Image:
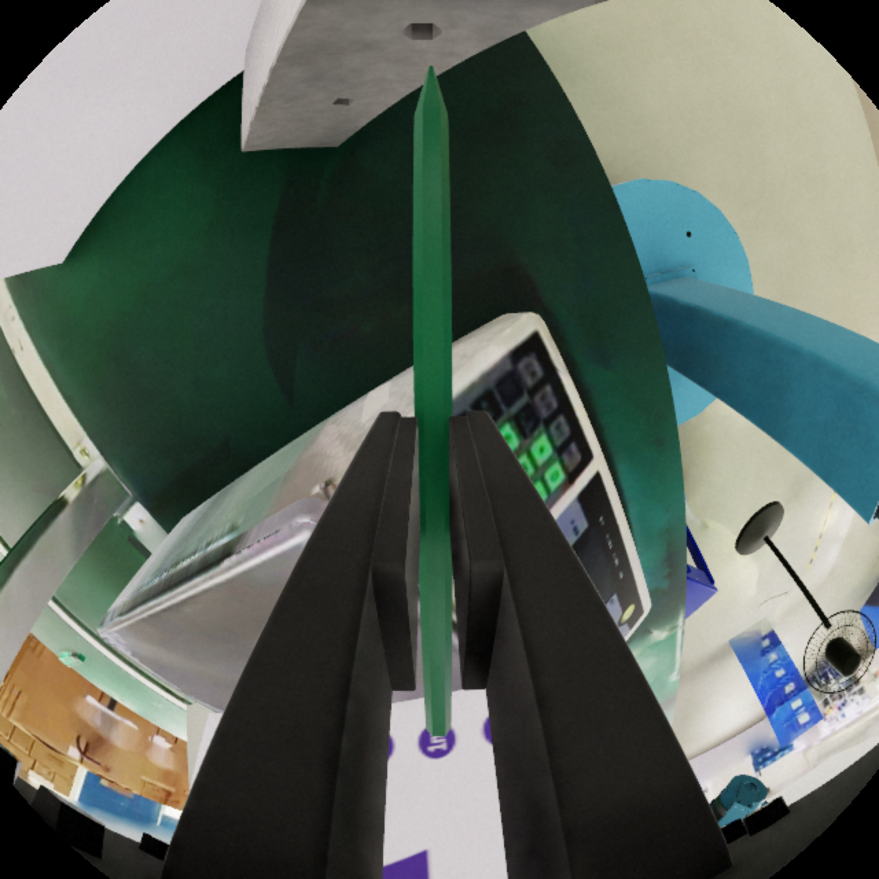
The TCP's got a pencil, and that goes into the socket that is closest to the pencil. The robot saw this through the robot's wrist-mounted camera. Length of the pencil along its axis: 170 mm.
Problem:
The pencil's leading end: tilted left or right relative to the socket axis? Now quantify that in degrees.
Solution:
1° right

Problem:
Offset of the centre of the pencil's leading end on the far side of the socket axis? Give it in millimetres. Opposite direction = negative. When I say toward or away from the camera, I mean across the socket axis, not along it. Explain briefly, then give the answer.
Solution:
Leading end at (431, 66), socket at (422, 31)
Gap along the axis ≈ 9.6 mm
Pushed straight in, it lands at (430, 36)
Its miss has a component of 5.0 px away from the camera
Scale that way ≈ 1.91 px/mm
Offset = 5.0 / 1.91 = 2.6 mm
=> 2.6

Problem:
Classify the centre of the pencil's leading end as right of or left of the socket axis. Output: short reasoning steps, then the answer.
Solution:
Leading end at (431, 66), socket at (422, 31)
Gap along the axis ≈ 9.6 mm
Pushed straight in, it lands at (430, 36)
Its miss has a component of 8.6 px right
Scale that way ≈ 4.34 px/mm
Offset = 8.6 / 4.34 = 2.0 mm
=> Right

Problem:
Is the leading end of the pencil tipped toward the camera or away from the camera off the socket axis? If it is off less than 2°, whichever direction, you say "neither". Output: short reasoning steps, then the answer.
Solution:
If it were straight, the pencil would be seen about 63° from end-on
It's seen about 43° from end-on
Its rear end leans 63 - 43 = 20° toward the camera, so its leading end points away from the camera
=> Away

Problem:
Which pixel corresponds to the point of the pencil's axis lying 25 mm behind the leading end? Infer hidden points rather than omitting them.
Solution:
(431, 142)

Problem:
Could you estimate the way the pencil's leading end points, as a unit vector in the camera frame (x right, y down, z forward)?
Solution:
[-0.01, -0.99, -0.17]

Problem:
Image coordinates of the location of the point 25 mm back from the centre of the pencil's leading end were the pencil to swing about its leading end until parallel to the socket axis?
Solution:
(432, 157)
